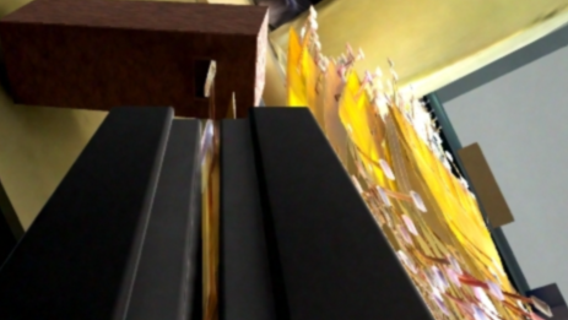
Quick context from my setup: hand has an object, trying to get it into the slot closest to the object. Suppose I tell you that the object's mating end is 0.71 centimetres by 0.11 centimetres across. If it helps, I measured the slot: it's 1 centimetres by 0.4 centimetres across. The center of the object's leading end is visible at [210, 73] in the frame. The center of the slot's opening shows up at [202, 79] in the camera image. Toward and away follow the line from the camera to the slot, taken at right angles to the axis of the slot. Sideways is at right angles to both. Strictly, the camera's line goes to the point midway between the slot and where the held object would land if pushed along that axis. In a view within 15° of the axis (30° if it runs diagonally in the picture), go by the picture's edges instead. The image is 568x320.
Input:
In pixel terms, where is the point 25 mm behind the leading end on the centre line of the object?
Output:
[209, 115]

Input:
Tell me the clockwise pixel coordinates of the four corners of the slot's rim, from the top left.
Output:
[194, 59], [209, 60], [209, 98], [194, 97]

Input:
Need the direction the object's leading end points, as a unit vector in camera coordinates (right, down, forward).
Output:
[0.00, -0.55, 0.84]

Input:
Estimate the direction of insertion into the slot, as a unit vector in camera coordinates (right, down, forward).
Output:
[0.18, -0.54, 0.82]

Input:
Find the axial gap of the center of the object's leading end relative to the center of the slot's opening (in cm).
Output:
0.11

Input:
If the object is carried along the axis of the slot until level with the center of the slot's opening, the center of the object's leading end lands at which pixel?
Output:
[210, 72]

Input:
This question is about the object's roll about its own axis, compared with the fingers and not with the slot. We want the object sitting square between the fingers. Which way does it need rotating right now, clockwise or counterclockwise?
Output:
It needs rotating counterclockwise, by 14°.

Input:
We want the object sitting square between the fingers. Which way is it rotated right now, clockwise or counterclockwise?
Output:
Right now it's rotated clockwise, by 14°.

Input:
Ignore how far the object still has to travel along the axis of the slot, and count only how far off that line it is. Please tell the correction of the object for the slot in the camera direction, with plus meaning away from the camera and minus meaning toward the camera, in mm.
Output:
+2.7 mm

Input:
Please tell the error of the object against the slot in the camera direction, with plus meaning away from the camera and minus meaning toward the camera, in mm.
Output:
-2.7 mm

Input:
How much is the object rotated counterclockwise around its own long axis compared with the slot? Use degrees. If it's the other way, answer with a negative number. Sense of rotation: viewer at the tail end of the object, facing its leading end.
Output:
-14

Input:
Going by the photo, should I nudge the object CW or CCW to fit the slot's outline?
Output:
Nudge it 14° CCW.

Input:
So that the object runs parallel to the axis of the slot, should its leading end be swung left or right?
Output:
right

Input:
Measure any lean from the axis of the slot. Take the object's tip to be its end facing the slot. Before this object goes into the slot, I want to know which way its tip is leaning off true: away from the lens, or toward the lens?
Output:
Away from the lens

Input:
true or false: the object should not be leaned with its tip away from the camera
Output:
true
